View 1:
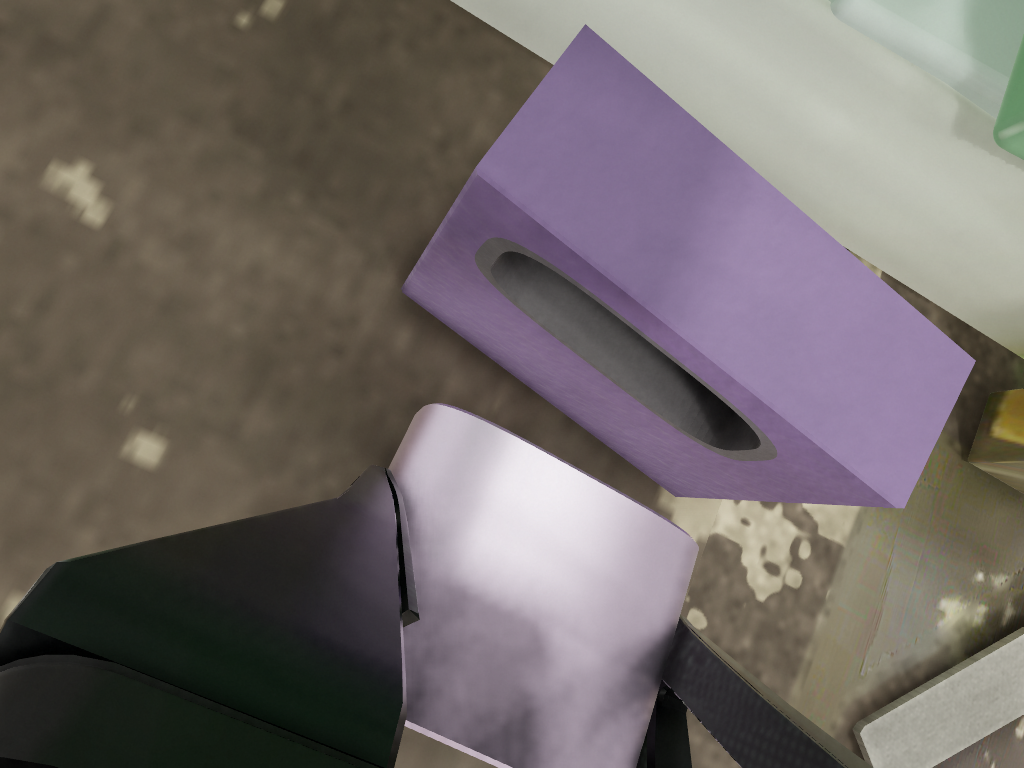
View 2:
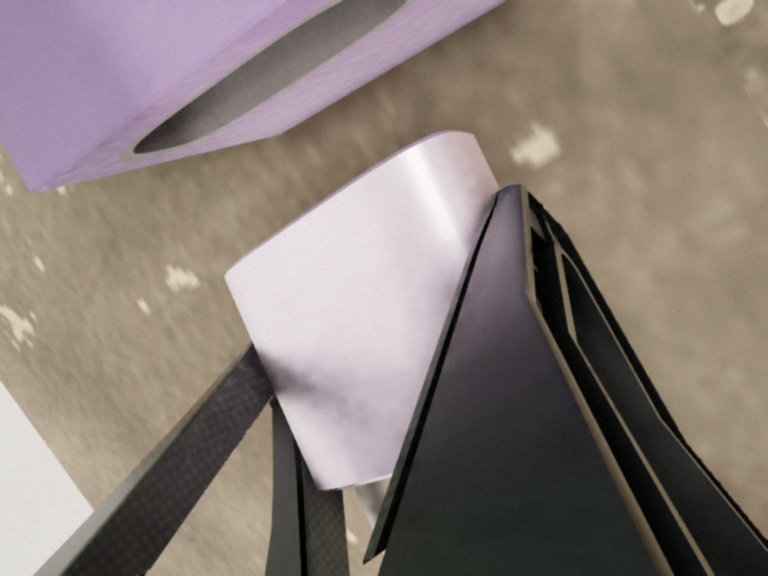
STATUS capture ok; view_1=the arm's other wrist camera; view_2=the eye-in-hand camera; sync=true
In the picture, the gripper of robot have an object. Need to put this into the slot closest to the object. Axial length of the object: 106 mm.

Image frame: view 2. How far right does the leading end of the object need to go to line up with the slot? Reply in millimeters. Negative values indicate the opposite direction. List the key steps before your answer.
Leading end at (334, 206), slot at (259, 82)
Gap along the axis ≈ 23.8 mm
Pushed straight in, it lands at (273, 75)
Its miss has a component of 15.5 px right
Scale that way ≈ 5.97 px/mm
Offset = 15.5 / 5.97 = 2.6 mm
=> -2.6
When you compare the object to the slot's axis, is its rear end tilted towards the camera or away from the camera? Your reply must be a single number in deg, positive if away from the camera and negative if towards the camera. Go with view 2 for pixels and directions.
-14
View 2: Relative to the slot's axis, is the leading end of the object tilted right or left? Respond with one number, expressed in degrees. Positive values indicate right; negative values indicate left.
1
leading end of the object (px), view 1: (560, 476)
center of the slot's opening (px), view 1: (623, 357)
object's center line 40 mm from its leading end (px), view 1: (468, 713)
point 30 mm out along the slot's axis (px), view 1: (533, 500)
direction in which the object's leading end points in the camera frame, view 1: [0.37, -0.83, 0.42]
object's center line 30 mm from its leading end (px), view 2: (406, 363)
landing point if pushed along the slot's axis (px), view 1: (630, 366)
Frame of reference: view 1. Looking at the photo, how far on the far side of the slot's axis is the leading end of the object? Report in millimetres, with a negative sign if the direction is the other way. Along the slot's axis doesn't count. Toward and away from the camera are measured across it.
1.9
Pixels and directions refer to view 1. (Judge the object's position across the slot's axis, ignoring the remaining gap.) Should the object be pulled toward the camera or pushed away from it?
pulled
